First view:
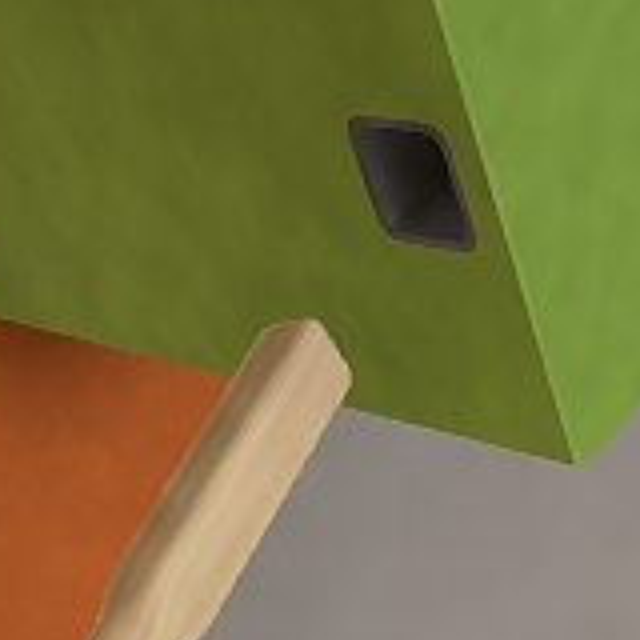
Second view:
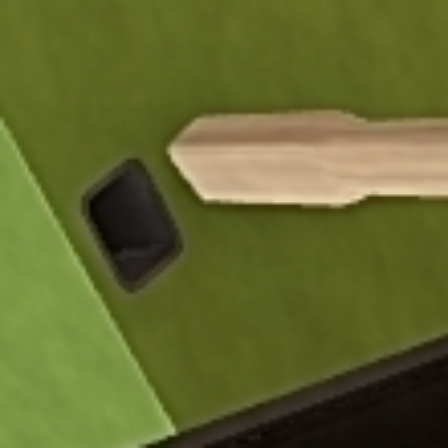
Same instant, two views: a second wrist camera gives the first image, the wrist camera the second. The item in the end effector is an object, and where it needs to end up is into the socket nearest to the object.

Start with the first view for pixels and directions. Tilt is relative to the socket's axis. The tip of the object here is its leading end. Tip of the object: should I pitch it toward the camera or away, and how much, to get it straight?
Toward, 11°

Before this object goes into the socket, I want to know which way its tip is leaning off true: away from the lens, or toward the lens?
Away from the lens

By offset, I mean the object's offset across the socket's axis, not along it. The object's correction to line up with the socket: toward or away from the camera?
Toward

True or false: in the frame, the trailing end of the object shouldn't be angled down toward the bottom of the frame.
True

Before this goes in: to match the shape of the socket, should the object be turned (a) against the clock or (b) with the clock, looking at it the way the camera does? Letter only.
b

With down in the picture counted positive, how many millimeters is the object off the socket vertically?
3.7 mm
